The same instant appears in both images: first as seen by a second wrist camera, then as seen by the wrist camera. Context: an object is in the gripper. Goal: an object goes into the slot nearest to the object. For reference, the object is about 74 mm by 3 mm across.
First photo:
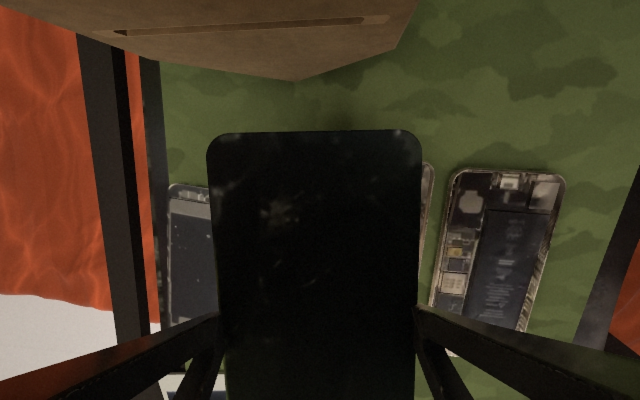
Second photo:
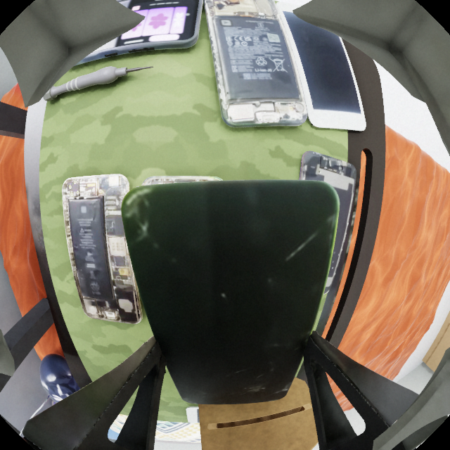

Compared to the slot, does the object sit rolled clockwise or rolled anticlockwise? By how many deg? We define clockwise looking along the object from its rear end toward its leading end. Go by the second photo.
7.2° clockwise
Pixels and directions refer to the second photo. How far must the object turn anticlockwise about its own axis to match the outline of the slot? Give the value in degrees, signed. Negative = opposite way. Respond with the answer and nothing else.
7.2
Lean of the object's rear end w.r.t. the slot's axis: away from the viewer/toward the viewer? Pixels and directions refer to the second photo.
toward
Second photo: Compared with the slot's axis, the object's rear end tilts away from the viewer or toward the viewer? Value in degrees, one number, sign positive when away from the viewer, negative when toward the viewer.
-6.1
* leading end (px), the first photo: [313, 130]
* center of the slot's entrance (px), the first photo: [234, 27]
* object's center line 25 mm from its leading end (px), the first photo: [315, 203]
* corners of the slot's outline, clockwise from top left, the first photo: [110, 30], [363, 16], [362, 24], [124, 36]
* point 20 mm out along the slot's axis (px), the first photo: [239, 99]
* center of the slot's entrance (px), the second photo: [262, 419]
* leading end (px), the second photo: [234, 403]
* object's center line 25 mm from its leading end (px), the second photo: [234, 390]
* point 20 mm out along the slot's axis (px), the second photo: [265, 410]
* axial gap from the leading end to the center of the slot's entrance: 30 mm
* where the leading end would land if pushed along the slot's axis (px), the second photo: [233, 417]
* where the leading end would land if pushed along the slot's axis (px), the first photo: [312, 32]
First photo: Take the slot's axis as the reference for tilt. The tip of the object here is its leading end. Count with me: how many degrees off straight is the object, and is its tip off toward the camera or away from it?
6.2 degrees, away from the camera.
